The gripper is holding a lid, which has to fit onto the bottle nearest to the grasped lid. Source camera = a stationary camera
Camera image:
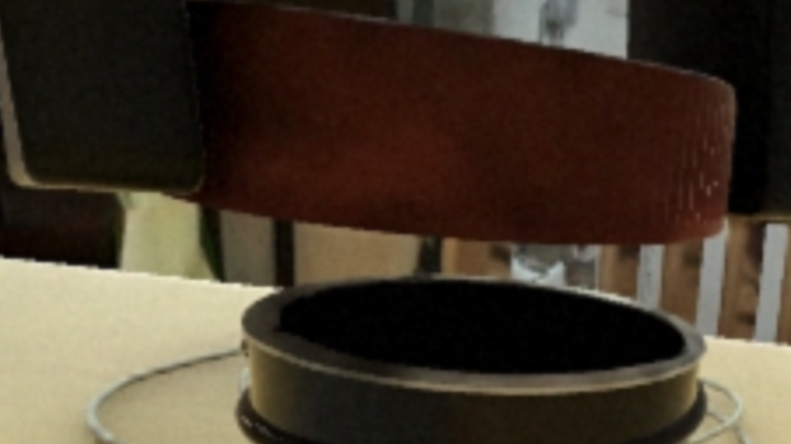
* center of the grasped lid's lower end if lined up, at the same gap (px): (495, 202)
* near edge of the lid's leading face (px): (452, 239)
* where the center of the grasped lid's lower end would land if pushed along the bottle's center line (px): (458, 314)
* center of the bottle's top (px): (492, 317)
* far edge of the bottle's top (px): (490, 275)
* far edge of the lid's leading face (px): (464, 174)
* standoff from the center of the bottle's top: 9.2 mm
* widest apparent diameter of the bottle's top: 466 px
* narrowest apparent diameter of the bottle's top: 107 px
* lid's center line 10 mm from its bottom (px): (461, 59)

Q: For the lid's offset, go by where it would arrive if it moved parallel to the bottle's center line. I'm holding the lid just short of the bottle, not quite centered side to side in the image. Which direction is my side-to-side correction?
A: Rightward.
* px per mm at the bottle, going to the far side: 2.9
